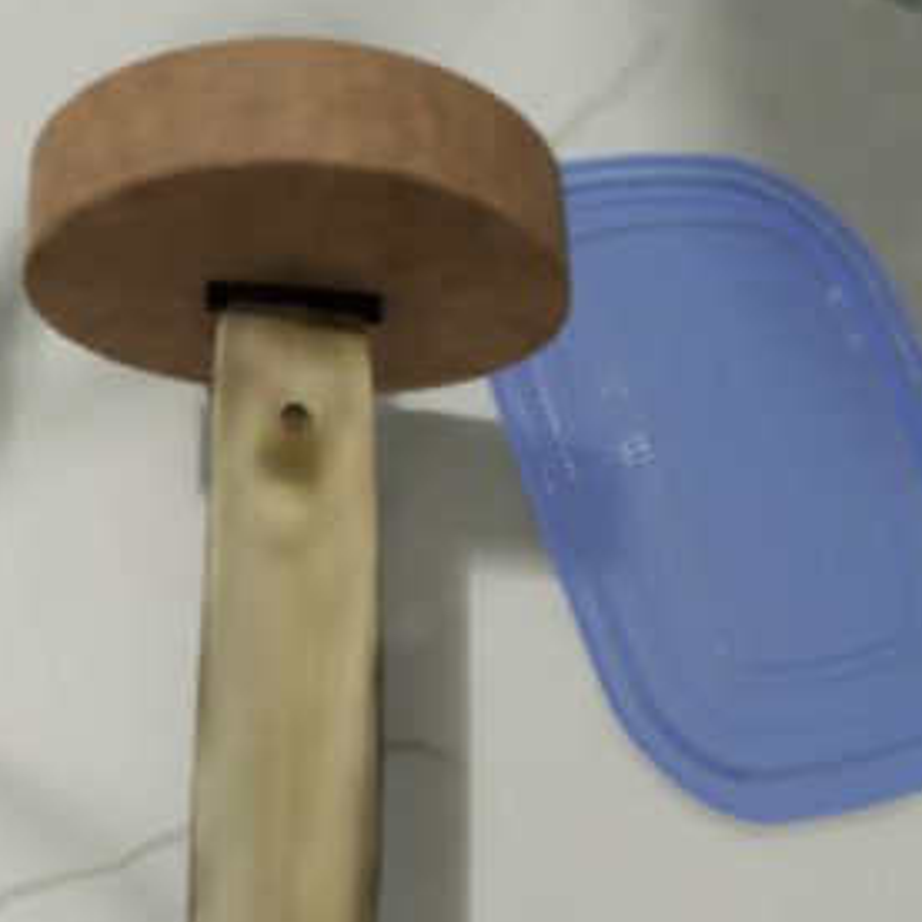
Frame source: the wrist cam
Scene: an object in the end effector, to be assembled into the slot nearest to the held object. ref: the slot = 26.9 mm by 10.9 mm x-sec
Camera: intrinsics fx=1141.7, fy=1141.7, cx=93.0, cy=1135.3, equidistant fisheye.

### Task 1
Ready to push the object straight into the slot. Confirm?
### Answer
No. Turn the object 5 deg counterclockwise, as seen from its back end. Then slide it straight in.
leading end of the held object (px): x=293, y=312
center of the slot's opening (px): x=297, y=301
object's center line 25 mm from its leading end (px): x=288, y=460
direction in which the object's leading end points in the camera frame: [0.06, -0.97, -0.25]
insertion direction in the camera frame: [0.04, -0.96, -0.26]
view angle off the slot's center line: 63 deg
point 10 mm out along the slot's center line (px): x=297, y=358
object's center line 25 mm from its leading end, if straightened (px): x=292, y=461
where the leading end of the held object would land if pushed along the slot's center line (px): x=293, y=300
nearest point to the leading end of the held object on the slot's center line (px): x=297, y=313
